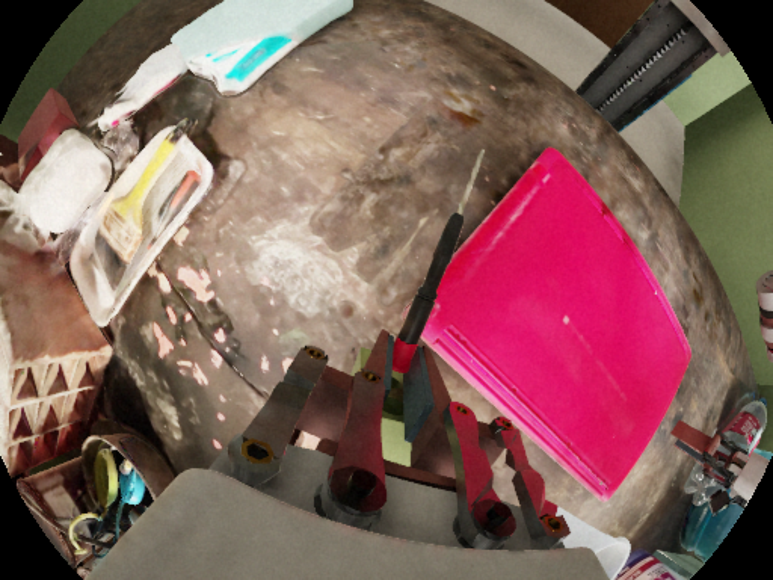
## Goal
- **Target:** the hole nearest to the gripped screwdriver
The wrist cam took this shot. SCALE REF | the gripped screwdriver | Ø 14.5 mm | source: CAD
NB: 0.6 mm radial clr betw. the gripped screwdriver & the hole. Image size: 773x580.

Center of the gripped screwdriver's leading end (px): [395, 366]
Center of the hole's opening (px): [387, 380]
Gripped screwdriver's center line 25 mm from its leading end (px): [414, 324]
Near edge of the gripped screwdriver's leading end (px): [394, 371]
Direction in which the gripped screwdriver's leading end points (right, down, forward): [-0.37, 0.92, 0.12]
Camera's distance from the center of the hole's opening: 16.1 cm
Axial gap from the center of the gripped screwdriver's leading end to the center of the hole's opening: 10.8 mm
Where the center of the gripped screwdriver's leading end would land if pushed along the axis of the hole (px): [388, 383]
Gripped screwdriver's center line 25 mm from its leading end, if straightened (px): [413, 323]
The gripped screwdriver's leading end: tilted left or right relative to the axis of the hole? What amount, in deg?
1.2° left
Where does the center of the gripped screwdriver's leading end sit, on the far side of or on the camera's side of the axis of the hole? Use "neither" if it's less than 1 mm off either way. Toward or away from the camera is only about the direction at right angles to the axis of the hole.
Camera's side
